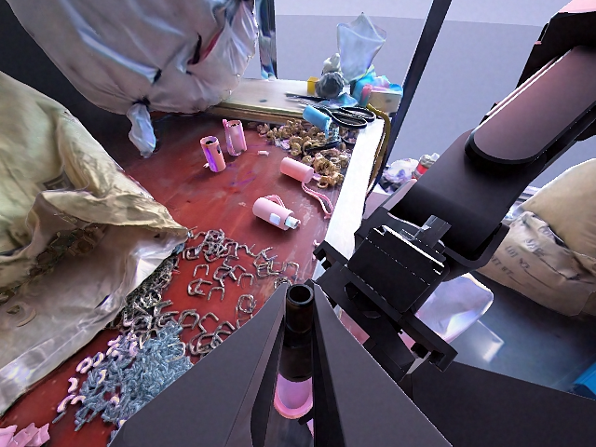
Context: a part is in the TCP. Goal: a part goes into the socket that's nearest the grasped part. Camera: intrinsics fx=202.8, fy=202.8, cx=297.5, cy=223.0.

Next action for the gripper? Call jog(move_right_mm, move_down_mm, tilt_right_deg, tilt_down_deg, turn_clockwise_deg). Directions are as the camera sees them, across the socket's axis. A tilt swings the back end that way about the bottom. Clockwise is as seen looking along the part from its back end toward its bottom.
jog(-2.2, 13.2, -1, 22, 0)
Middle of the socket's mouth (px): [293, 386]
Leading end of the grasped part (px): [297, 356]
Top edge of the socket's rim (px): [293, 360]
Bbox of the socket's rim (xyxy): [272, 360, 314, 414]
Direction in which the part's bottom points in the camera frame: [-0.03, 0.88, 0.47]
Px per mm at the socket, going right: 1.5

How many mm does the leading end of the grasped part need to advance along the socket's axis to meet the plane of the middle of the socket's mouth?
Hard to tell from nearly end-on: about 14 to 32 mm. A look from the side would help.
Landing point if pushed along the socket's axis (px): [296, 361]
